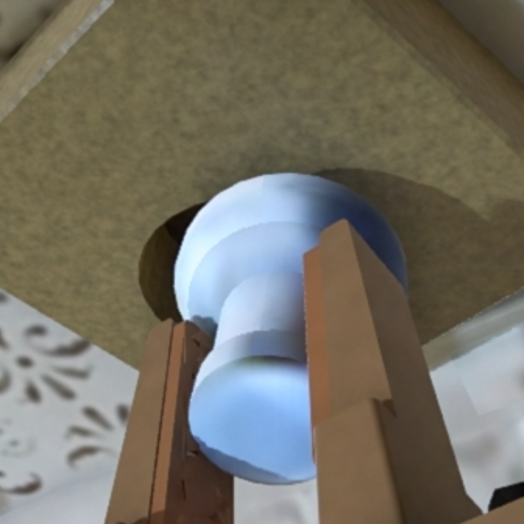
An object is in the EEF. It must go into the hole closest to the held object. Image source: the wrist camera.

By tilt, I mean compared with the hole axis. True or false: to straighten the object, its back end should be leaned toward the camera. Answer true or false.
false
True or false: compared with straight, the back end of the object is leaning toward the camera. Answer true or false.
true
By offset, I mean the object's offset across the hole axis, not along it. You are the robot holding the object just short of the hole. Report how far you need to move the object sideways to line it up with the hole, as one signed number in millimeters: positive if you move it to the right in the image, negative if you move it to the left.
-6.3 mm
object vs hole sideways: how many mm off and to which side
6.3 mm, right
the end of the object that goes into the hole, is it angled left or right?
right
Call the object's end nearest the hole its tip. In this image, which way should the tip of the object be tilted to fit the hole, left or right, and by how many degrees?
Left, 3 degrees
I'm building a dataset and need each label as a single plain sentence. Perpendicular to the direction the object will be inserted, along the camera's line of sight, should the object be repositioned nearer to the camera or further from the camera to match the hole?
It should be repositioned further from the camera.
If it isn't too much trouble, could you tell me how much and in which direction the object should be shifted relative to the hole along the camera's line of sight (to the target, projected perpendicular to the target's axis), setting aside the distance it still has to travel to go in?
13.8 mm away from the camera
